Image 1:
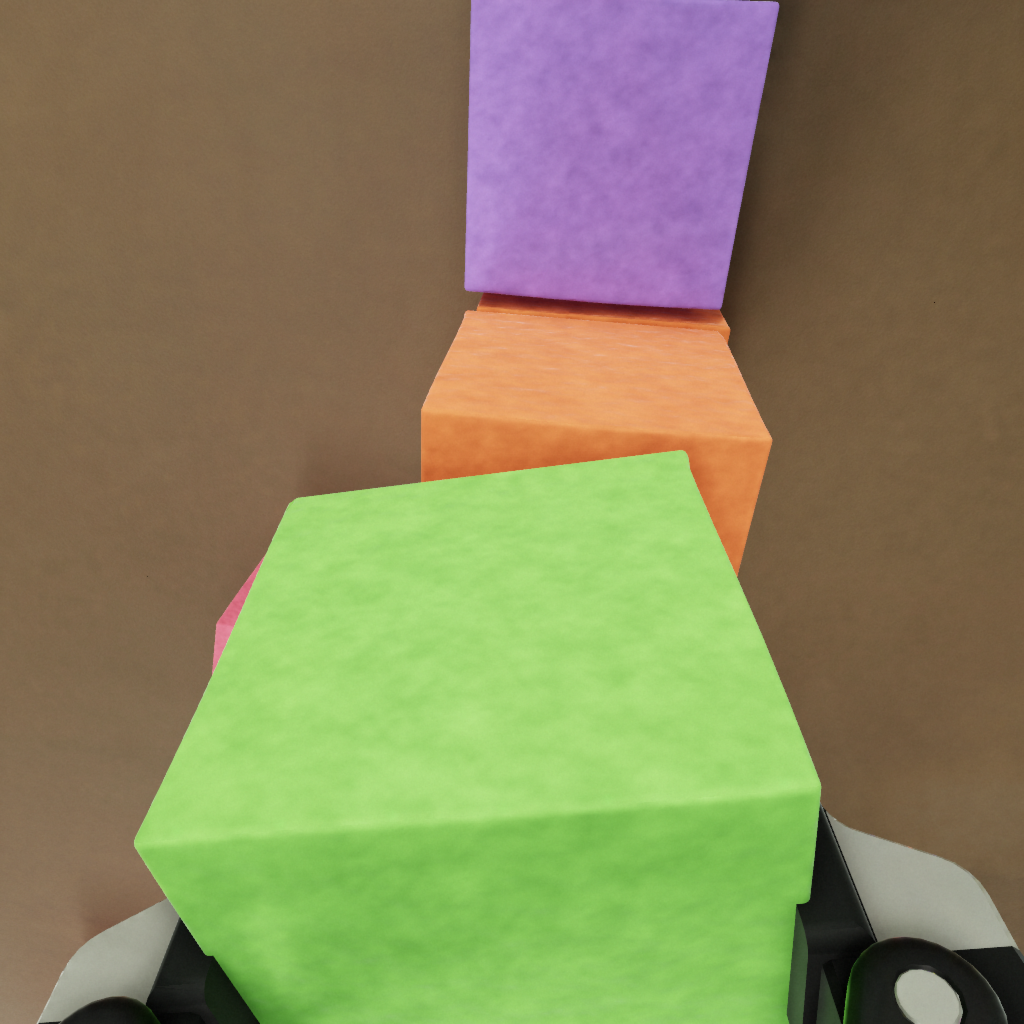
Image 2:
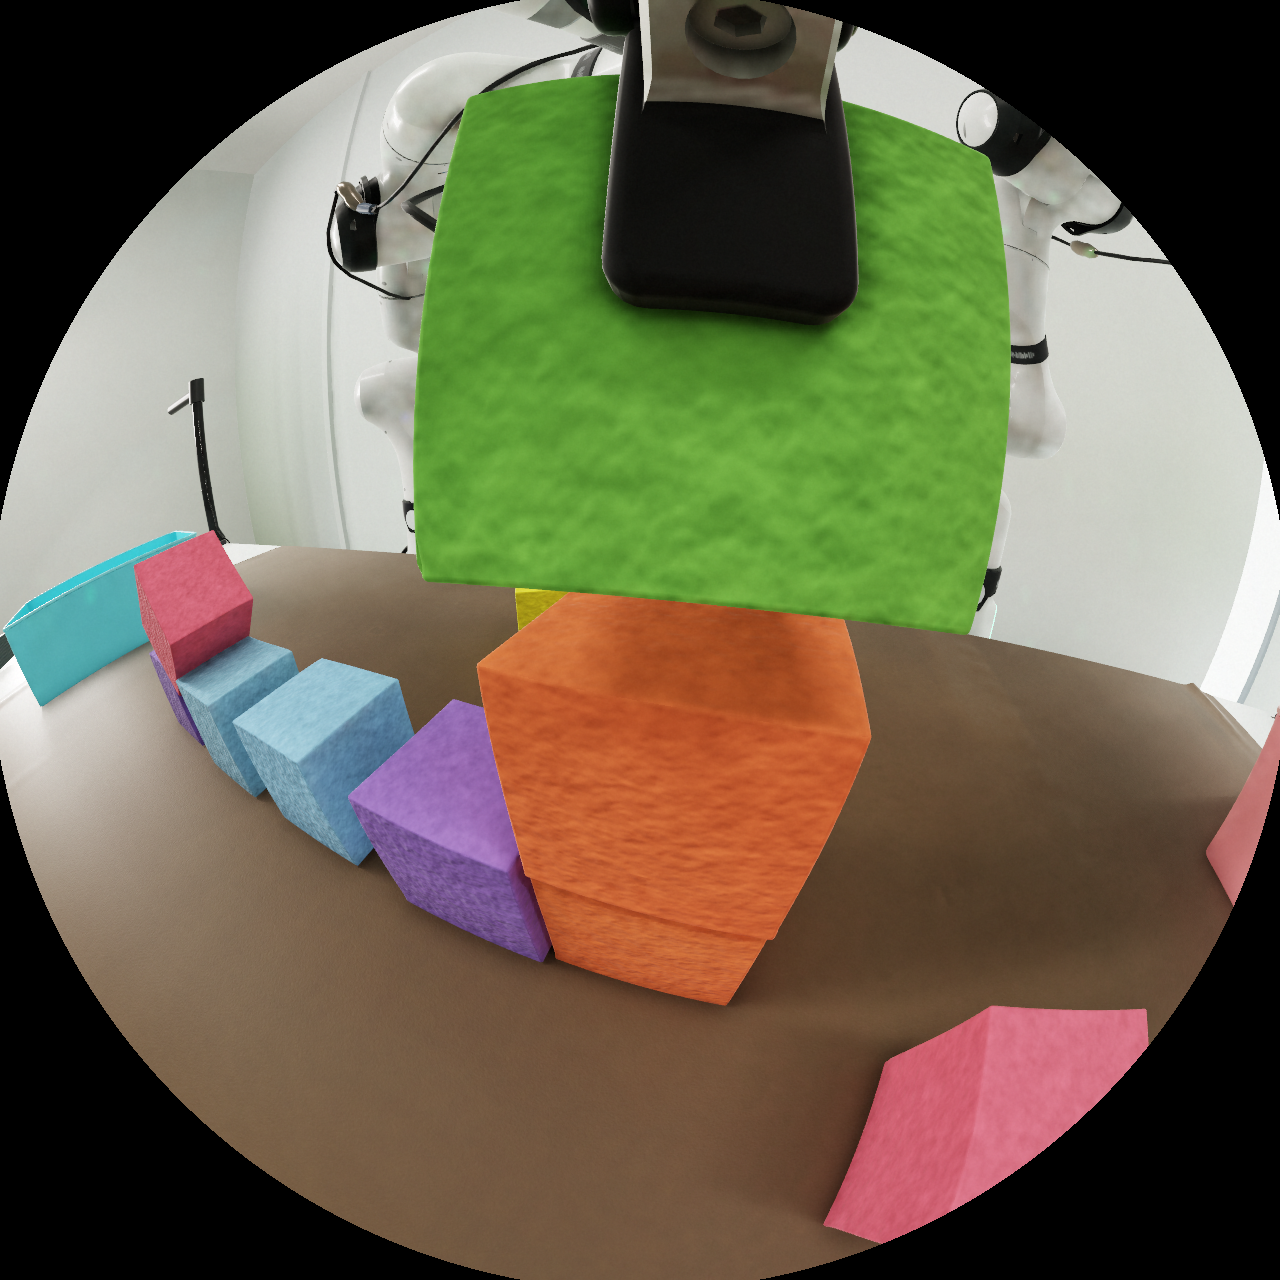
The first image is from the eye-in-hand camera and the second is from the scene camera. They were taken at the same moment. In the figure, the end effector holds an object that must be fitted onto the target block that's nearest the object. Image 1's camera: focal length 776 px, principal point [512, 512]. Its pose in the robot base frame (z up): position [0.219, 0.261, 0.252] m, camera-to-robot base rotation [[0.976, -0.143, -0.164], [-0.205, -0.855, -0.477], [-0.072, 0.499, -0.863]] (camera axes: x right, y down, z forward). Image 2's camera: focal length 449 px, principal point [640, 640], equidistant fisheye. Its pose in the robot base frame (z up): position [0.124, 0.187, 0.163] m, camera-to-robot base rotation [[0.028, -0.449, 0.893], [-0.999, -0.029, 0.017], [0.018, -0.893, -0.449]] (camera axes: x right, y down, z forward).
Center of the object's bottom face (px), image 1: [513, 624]
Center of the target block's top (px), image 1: [577, 570]
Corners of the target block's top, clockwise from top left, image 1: [418, 407], [776, 438], [707, 705], [417, 676]
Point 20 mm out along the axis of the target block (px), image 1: [577, 636]
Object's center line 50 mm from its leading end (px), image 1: [512, 893]
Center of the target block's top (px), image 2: [698, 617]
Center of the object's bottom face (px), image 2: [698, 546]
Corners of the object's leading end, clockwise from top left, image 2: [419, 583], [561, 511], [822, 536], [971, 638]
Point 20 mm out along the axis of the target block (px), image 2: [705, 517]
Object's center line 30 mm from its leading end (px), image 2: [714, 361]
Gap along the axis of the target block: 17.3 mm
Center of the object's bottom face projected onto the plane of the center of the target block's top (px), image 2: [691, 641]
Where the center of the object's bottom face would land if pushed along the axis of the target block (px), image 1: [520, 568]

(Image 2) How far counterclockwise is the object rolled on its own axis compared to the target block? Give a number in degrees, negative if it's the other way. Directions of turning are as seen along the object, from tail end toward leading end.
11.7

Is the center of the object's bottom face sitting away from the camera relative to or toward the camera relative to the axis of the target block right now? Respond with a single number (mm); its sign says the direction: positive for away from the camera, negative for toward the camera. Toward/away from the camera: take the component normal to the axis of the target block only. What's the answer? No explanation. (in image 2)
-11.0

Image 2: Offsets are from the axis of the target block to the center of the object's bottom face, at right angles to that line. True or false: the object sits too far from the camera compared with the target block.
False

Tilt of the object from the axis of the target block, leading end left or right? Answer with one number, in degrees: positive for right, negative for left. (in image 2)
-2.2

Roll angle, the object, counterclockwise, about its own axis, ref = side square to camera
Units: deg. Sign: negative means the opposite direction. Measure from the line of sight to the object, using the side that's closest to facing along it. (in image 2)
3.1

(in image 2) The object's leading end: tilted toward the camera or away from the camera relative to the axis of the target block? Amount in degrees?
Toward, 3.7°
